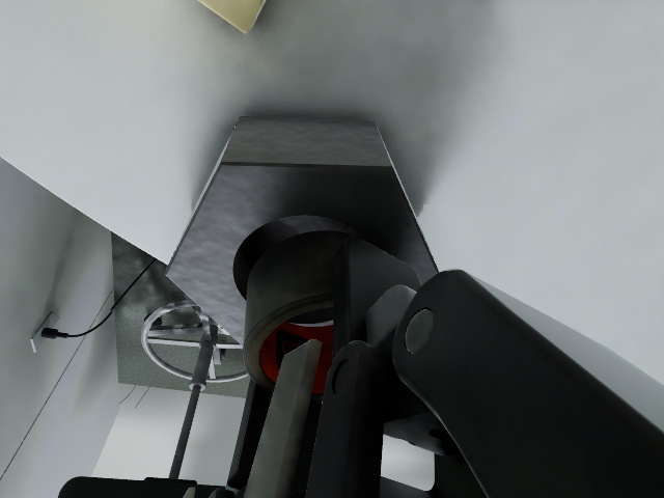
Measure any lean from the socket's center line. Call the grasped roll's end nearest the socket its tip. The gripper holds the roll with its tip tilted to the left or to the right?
The tip is tilted to the left.
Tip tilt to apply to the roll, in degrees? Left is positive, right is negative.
-4.5°
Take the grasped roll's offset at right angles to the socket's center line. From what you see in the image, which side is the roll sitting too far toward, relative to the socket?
The right
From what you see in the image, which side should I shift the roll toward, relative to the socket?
The left
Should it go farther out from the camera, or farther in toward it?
Farther in toward the camera, 2.8 mm.
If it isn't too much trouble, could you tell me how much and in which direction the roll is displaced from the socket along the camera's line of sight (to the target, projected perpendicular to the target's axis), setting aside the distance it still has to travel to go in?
2.8 mm away from the camera
